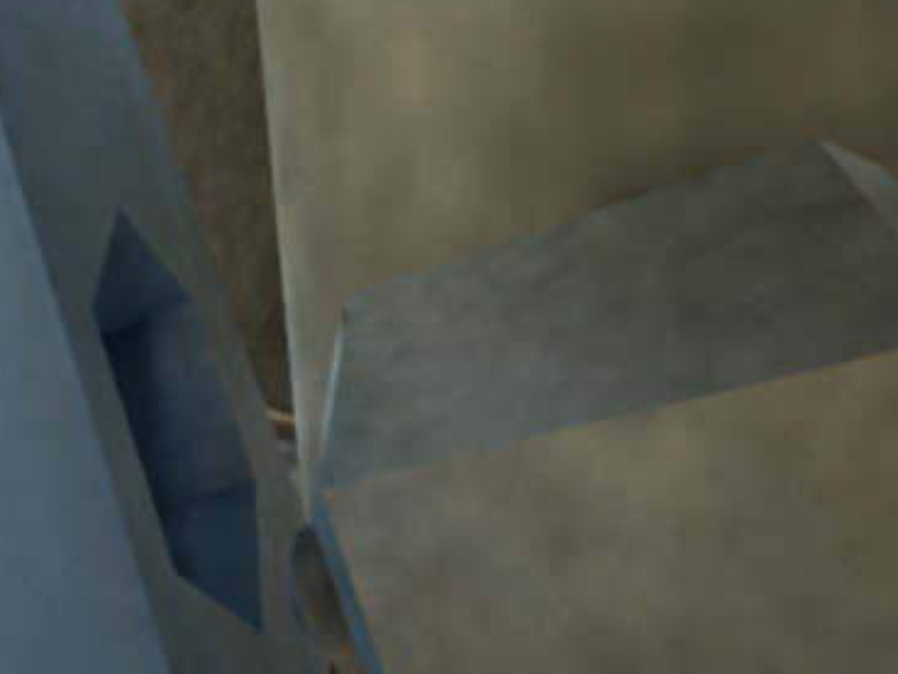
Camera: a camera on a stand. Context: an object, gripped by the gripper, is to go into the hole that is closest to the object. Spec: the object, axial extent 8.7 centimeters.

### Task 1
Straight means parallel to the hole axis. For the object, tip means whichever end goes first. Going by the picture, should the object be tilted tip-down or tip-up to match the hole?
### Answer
tip-down
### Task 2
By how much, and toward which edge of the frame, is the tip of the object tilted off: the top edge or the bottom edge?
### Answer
3° toward the top edge
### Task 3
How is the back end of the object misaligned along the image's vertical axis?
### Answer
Tilted down
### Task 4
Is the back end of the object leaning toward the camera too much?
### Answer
Yes
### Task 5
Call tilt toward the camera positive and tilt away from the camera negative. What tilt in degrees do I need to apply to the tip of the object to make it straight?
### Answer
+14°
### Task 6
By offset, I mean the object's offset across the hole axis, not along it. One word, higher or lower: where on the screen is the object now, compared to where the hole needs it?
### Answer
lower
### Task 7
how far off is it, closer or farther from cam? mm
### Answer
closer, 11.3 mm
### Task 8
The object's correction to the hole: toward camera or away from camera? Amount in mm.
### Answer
Away from camera, 11.3 mm.
